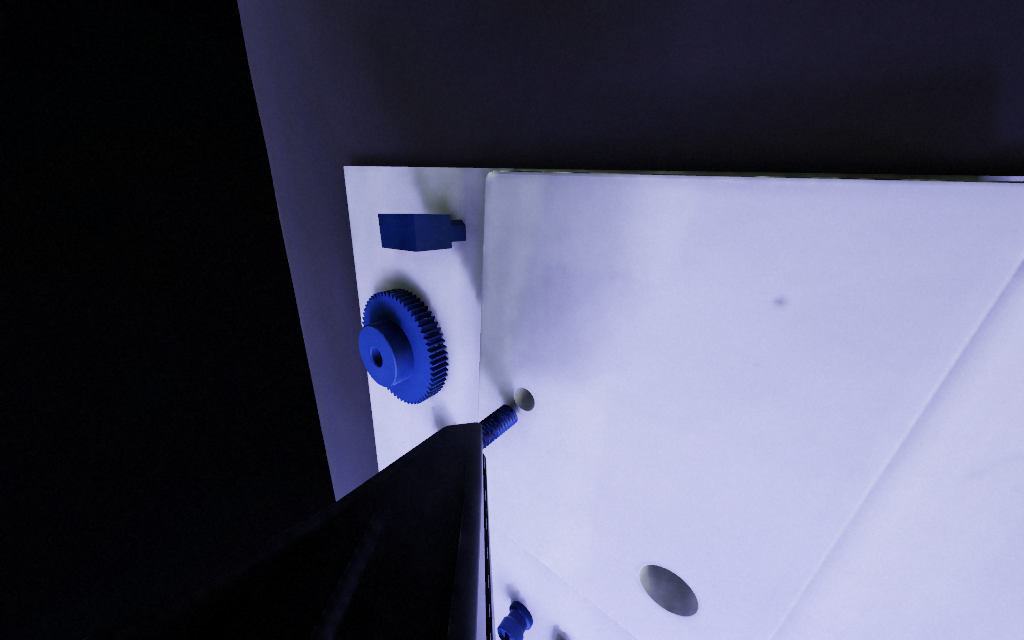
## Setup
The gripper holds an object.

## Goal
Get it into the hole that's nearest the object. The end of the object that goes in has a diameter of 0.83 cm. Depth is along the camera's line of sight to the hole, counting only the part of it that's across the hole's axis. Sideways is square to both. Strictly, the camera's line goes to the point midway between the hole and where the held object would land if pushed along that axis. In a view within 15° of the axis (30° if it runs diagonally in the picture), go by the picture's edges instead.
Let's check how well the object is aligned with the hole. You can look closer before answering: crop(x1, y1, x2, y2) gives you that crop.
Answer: crop(450, 350, 550, 450)
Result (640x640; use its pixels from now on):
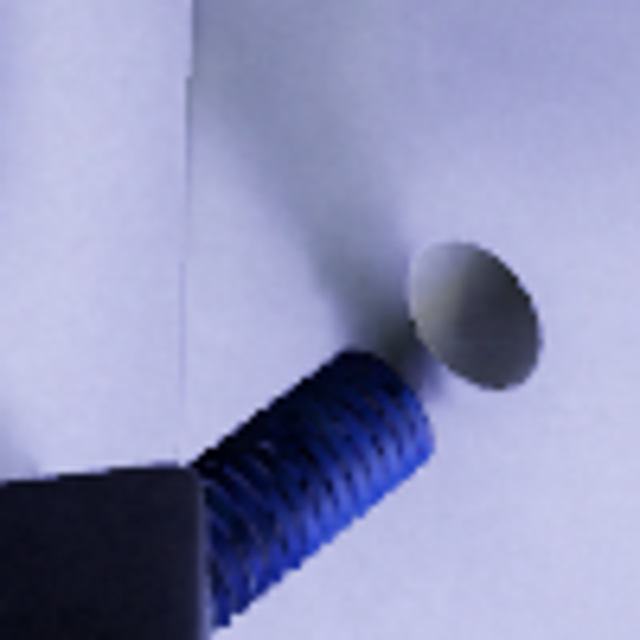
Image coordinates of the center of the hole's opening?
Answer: (472, 315)
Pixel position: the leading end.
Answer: (383, 406)
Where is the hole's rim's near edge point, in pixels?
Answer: (516, 279)
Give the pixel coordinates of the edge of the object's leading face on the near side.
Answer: (411, 384)
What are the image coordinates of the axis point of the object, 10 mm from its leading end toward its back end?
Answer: (256, 507)
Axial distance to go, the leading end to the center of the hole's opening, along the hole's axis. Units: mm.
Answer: 3 mm
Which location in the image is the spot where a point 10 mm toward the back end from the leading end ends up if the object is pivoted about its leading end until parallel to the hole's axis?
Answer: (273, 495)
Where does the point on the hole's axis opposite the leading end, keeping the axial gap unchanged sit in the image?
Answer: (444, 337)
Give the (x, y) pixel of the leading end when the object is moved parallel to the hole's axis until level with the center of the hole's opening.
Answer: (410, 384)
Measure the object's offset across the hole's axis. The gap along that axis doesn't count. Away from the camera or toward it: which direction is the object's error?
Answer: Away from the camera.
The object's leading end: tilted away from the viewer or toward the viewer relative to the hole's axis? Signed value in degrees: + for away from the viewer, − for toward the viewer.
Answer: -12
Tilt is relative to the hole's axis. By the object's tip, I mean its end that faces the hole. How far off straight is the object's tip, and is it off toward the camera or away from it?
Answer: 12°, toward the camera
